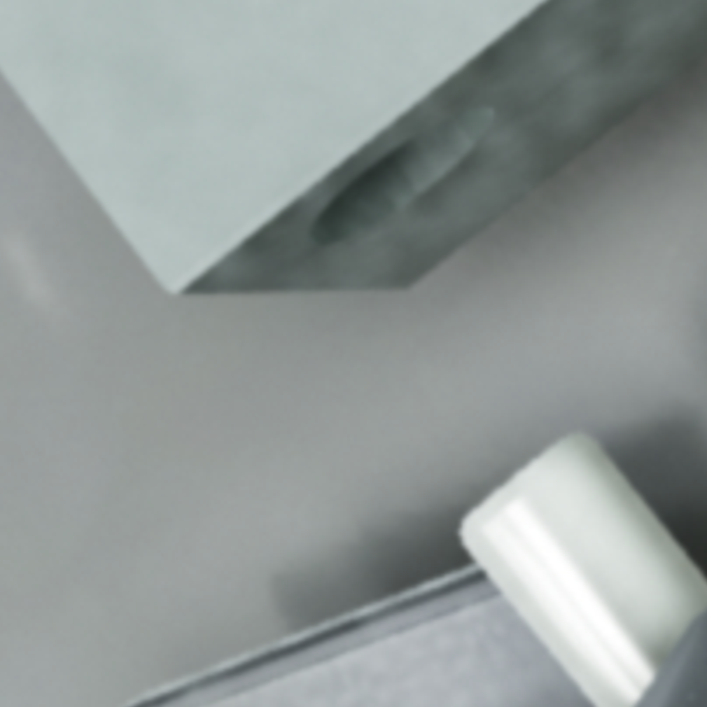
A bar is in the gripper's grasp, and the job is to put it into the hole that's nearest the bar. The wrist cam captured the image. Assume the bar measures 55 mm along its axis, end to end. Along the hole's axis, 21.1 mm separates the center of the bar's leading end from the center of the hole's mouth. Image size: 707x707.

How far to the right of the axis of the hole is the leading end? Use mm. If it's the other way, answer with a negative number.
-6

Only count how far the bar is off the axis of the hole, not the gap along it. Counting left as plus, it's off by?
6 mm

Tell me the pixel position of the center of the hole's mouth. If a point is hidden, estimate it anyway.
[401, 177]

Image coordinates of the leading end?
[516, 477]

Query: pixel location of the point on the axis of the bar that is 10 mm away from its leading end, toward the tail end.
[611, 590]

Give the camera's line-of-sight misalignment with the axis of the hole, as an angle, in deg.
76 degrees

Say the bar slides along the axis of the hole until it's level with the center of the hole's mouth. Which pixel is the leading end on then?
[329, 227]

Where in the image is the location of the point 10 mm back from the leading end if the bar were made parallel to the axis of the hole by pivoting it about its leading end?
[604, 595]
